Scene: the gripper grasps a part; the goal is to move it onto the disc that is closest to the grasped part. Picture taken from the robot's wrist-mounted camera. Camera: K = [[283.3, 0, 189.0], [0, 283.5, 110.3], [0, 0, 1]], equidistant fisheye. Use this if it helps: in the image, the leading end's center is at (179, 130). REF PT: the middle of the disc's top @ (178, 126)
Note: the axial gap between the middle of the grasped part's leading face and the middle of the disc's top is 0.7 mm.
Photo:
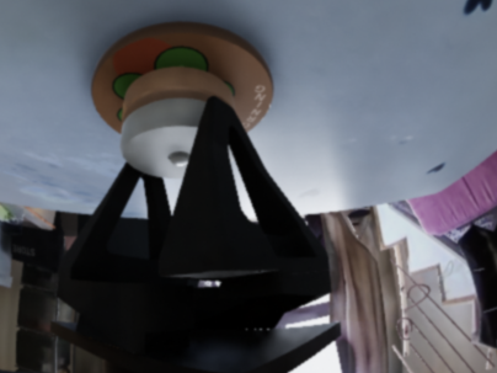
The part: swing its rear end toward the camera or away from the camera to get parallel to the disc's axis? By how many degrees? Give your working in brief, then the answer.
If it were straight, the part would be seen about 57° from end-on
It's seen about 57° from end-on
Its rear end leans 57 - 57 = 0°
So: 0°
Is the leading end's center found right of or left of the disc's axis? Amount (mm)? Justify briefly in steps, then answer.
Leading end at (179, 130), disc at (178, 126)
Gap along the axis ≈ 0.7 mm
Pushed straight on, it lands at (179, 129)
Its miss has a component of 0.7 px right
Scale that way ≈ 2.01 px/mm
Offset = 0.7 / 2.01 = 0.3 mm
So: 0.3 mm right
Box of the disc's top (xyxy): [121, 87, 236, 154]
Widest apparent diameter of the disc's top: 115 px
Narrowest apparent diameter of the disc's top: 67 px
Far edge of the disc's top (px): (178, 154)
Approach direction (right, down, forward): [-0.01, -0.80, 0.61]
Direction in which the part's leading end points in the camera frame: [-0.03, -0.80, 0.59]
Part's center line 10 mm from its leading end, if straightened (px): (179, 147)
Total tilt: 1°
